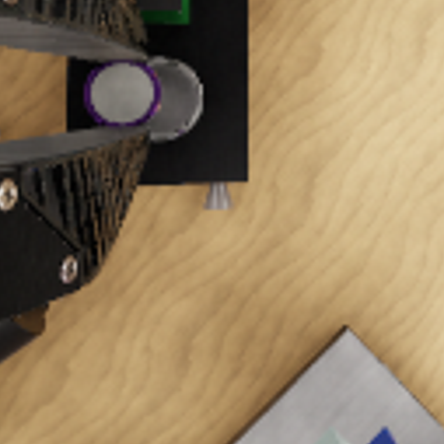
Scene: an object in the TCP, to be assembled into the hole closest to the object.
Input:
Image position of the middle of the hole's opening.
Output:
(158, 98)

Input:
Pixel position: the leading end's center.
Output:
(125, 93)

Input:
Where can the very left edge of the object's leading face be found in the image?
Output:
(88, 93)

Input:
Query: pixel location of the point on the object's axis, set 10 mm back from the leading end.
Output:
(122, 93)

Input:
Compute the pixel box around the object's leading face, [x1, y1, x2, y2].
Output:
[88, 58, 162, 128]

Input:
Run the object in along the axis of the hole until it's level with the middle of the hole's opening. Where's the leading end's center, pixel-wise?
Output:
(128, 93)

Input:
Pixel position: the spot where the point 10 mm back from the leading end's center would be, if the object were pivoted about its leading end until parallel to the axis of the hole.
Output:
(122, 94)

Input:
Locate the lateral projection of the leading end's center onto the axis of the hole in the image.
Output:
(157, 99)
